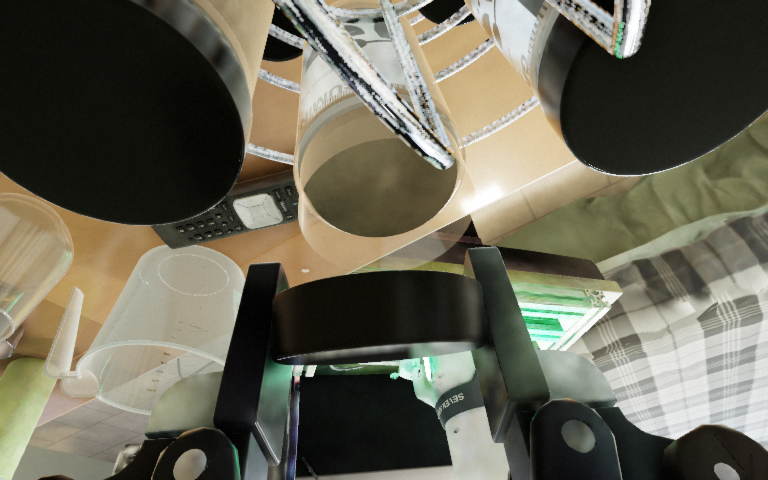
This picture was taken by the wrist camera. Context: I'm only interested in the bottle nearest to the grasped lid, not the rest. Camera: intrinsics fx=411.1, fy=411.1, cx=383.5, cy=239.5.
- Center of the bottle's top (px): x=382, y=183
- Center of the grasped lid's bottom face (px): x=377, y=297
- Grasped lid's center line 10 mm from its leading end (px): x=381, y=344
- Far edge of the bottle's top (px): x=388, y=237
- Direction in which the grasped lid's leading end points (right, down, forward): [-0.08, -0.94, 0.34]
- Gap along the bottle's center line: 25.1 mm
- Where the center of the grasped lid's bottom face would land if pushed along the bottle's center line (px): x=368, y=220
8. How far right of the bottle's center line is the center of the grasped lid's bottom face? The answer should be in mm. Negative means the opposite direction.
-4.8
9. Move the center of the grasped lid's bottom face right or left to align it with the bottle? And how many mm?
4.8 mm right
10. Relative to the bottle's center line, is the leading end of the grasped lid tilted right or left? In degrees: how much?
3 degrees right
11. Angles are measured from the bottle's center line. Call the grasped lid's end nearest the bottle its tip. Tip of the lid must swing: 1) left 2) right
1
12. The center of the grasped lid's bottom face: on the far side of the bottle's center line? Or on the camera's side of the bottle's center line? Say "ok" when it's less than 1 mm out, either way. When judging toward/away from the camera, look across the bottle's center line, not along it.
Far side
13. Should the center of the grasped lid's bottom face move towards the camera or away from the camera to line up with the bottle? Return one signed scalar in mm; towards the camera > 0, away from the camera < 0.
+11.6
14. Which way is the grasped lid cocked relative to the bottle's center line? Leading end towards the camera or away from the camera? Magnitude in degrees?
24 degrees towards
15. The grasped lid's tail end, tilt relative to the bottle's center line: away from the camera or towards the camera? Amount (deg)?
24 degrees away
